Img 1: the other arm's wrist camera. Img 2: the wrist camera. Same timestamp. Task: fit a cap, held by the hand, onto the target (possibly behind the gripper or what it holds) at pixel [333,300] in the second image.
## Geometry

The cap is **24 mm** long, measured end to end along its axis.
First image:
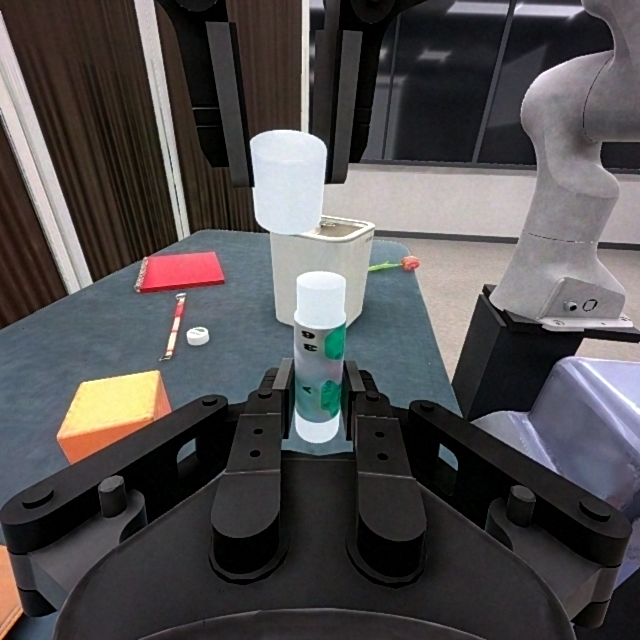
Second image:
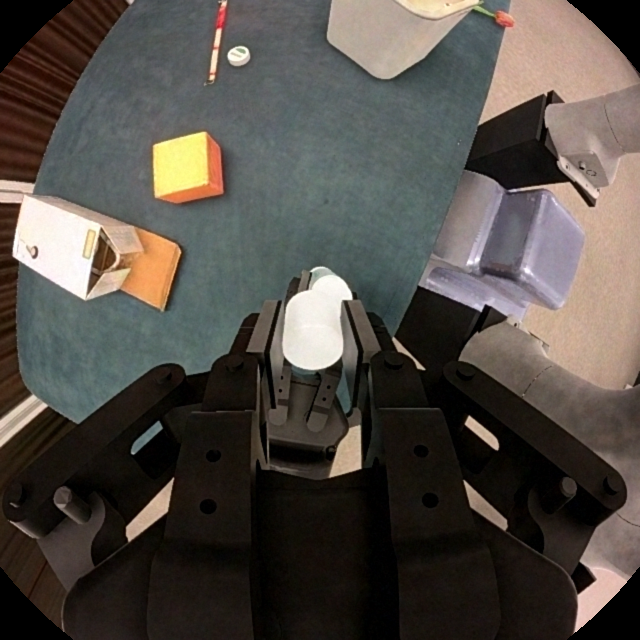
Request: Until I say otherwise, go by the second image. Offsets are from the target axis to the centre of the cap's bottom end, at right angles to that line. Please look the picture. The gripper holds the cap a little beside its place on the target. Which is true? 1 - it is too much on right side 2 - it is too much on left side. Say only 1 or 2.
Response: 2
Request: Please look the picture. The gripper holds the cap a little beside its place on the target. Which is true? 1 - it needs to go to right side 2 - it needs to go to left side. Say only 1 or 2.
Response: 1
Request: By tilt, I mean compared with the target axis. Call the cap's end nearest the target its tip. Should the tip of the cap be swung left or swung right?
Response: It should be swung left.
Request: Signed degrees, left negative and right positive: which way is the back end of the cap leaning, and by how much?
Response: -3°
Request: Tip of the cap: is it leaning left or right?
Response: Right.
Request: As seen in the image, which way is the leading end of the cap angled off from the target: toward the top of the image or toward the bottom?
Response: top
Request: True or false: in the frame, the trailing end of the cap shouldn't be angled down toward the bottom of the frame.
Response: True
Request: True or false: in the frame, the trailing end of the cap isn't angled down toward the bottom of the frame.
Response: False
